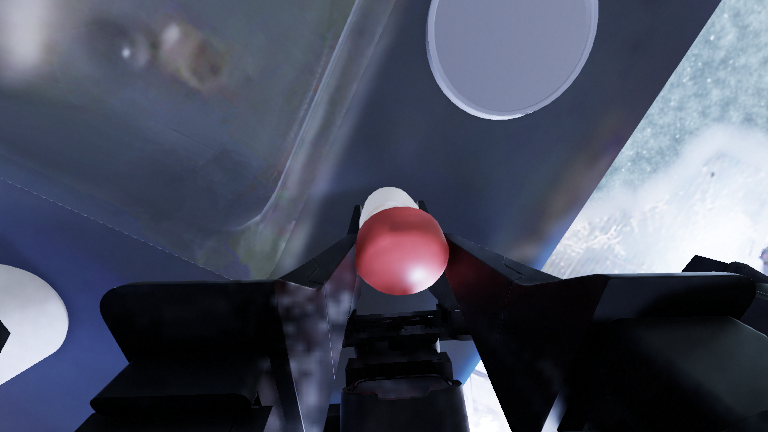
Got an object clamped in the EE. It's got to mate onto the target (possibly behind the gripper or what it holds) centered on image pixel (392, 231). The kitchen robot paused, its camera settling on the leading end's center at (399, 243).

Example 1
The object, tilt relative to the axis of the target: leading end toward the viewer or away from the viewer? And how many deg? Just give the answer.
toward, 22°
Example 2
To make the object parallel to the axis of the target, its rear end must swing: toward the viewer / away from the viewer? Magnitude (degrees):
toward, 22°
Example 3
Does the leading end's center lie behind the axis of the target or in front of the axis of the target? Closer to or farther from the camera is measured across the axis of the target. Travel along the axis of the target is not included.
behind
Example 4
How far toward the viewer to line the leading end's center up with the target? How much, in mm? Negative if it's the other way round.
1.9
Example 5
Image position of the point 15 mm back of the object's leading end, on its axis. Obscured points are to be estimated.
(402, 265)
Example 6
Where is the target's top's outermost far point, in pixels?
(398, 259)
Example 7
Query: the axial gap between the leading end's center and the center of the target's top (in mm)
16.8 mm
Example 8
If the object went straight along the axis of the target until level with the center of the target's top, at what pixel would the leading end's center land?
(397, 233)
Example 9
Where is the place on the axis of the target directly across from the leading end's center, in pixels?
(394, 240)
